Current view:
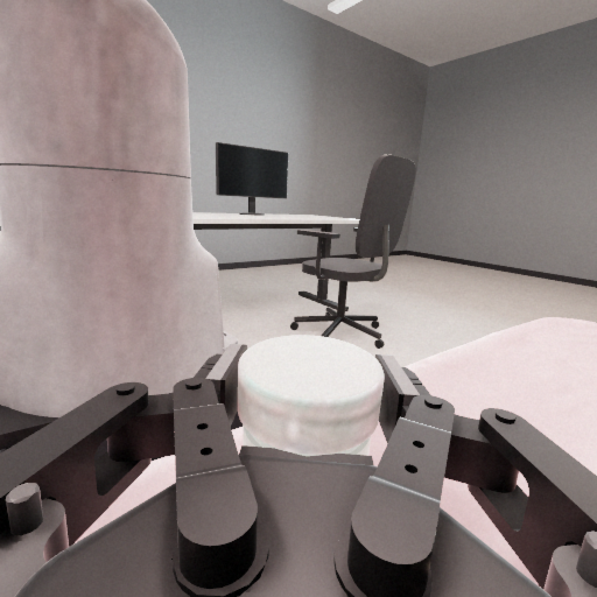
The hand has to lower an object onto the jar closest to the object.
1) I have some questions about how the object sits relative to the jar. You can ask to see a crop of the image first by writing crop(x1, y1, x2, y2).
crop(150, 310, 380, 540)
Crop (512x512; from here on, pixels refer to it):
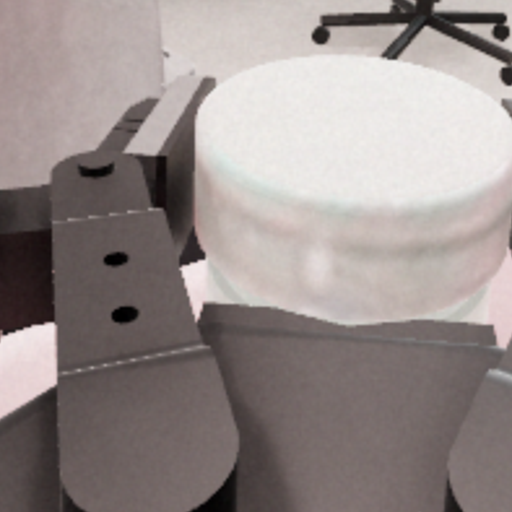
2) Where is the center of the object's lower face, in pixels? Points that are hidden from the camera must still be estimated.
(350, 214)
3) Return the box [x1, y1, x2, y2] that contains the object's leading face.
[194, 141, 507, 322]
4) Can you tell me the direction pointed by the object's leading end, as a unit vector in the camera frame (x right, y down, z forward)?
[-0.06, 0.96, 0.28]
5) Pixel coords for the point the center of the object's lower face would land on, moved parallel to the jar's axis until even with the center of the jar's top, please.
(349, 241)
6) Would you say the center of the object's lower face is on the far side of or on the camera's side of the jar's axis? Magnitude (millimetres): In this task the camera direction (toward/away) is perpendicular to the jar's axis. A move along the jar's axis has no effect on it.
0.8 mm to the far side
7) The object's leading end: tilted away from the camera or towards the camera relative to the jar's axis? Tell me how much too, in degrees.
1 degree away
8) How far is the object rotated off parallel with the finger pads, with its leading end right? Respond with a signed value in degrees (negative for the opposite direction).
0
